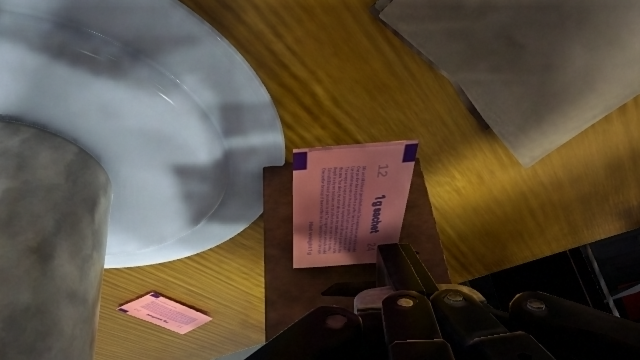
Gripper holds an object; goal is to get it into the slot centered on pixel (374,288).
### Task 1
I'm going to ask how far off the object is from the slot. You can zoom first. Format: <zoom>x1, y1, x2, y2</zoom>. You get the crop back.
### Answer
<zoom>170, 30, 500, 360</zoom>
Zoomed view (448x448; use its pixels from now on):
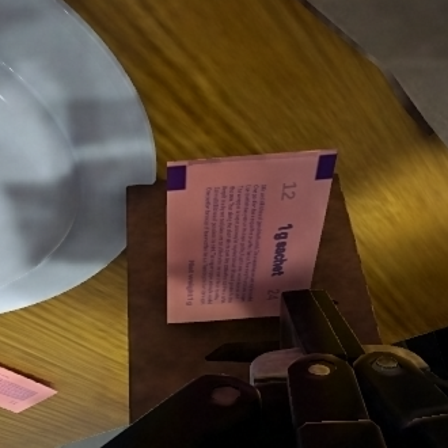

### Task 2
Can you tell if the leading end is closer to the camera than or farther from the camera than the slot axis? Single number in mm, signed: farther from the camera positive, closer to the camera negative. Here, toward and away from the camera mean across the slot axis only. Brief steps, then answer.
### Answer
Leading end at [236, 318], slot at [277, 351]
Gap along the axis ≈ 10.2 mm
Pushed straight in, it lands at [233, 336]
Its miss has a component of 3.5 px farther from the camera
Scale that way ≈ 3.42 px/mm
Offset = 3.5 / 3.42 = 1.0 mm
So: 1.0

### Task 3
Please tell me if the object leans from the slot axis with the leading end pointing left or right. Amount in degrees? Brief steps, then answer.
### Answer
Leading end at [236, 318]
50 mm back along its center line: [250, 192]
If it were straight, that would be at [256, 200]
The difference has a component of 7.4 px left
At about 5.07 px/mm, that's 7.4 / 5.07 = 1.5 mm
Its back end leans asin(1.5 / 50) = 2° that way, so its leading end points right
So: 2° right

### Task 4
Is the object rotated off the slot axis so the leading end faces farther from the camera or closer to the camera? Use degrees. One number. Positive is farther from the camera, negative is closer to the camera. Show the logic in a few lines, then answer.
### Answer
Leading end at [236, 318]
50 mm back along its center line: [250, 192]
If it were straight, that would be at [256, 200]
The difference has a component of 6.1 px farther from the camera
At about 3.99 px/mm, that's 6.1 / 3.99 = 1.5 mm
Its back end leans asin(1.5 / 50) = 2° that way, so its leading end points closer to the camera
So: -2
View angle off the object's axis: 30°
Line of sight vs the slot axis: 26°
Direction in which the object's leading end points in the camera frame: [-0.02, 0.63, 0.77]
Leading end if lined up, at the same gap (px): [282, 334]
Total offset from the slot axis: 12.2 mm
